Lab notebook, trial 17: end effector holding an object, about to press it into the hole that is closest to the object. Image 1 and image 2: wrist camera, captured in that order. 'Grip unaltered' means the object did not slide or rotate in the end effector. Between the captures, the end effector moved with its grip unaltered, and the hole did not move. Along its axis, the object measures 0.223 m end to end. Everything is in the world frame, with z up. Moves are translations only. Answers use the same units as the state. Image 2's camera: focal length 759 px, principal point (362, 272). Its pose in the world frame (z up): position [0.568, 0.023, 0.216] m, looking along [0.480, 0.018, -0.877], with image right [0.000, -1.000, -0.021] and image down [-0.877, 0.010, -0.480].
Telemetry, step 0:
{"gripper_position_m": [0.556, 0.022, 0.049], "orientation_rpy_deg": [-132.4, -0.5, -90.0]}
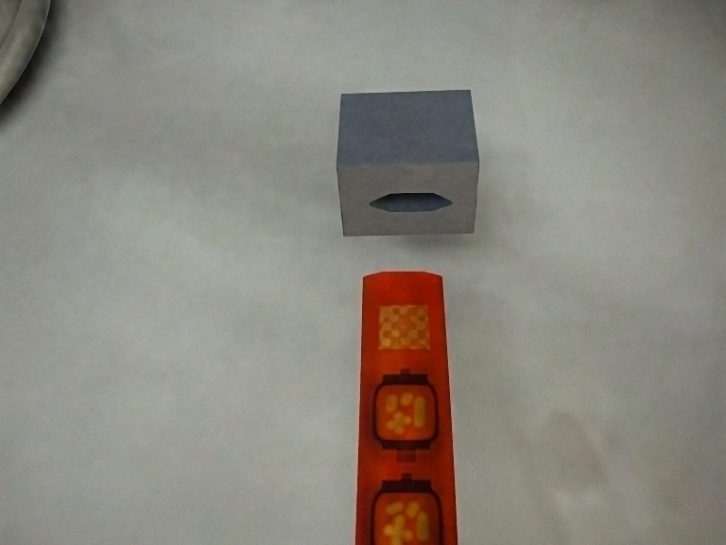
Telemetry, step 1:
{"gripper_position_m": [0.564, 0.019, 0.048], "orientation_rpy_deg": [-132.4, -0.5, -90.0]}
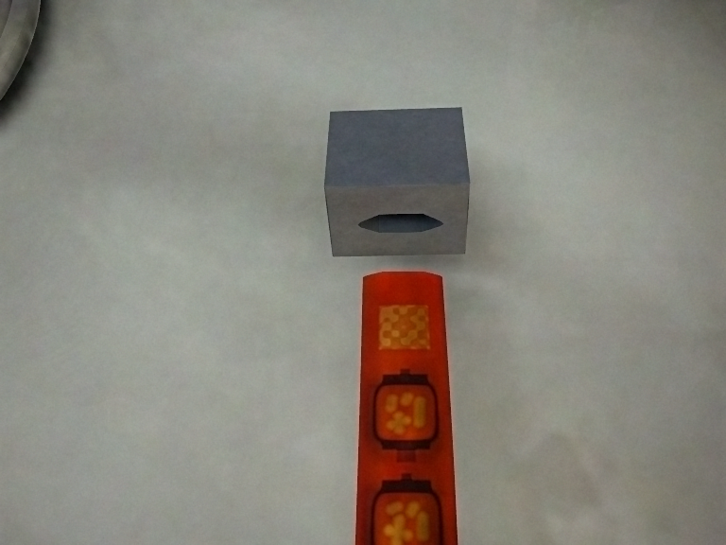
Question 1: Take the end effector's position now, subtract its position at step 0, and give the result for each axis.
[0.008, -0.003, -0.001]
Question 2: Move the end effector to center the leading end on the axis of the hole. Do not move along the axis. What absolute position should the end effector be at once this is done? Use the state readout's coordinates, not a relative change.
[0.566, 0.019, 0.055]
